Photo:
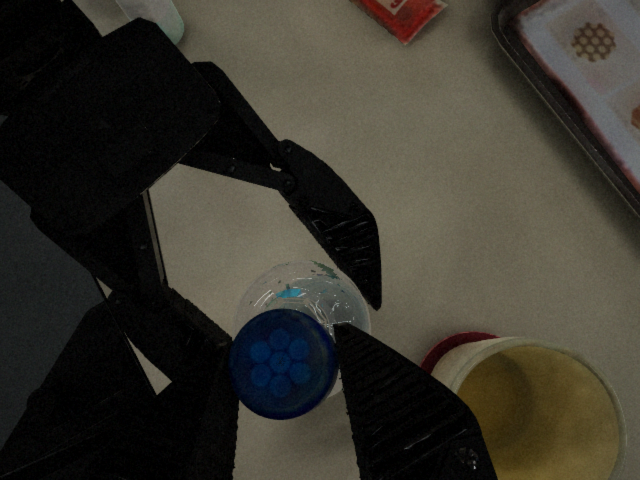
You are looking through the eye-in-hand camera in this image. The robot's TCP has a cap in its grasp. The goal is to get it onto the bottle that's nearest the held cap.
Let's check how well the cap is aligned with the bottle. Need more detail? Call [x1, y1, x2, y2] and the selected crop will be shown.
[210, 250, 430, 470]
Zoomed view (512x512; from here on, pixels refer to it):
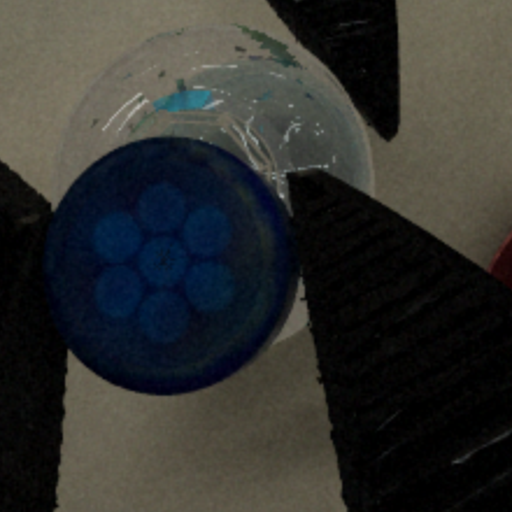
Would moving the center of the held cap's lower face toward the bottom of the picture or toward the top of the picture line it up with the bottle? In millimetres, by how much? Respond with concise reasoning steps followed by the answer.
Leading end at (184, 262), bottle at (184, 192)
Gap along the axis ≈ 14.5 mm
Pushed straight on, it lands at (197, 253)
Its miss has a component of 61.4 px toward the bottom of the picture
Scale that way ≈ 6.92 px/mm
Offset = 61.4 / 6.92 = 8.9 mm
Final answer: up, 8.9 mm
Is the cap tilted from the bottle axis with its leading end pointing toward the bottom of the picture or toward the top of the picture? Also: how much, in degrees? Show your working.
Leading end at (184, 262)
10 mm back along its center line: (171, 262)
If it were straight, that would be at (173, 270)
The difference has a component of 8.2 px toward the top of the picture
At about 8.28 px/mm, that's 8.2 / 8.28 = 1.0 mm
Its tail end leans asin(1.0 / 10) = 6° that way, so its leading end points toward the bottom of the picture
Final answer: down, 6°
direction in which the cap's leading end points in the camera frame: [0.09, 0.27, 0.96]
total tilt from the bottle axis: 6°
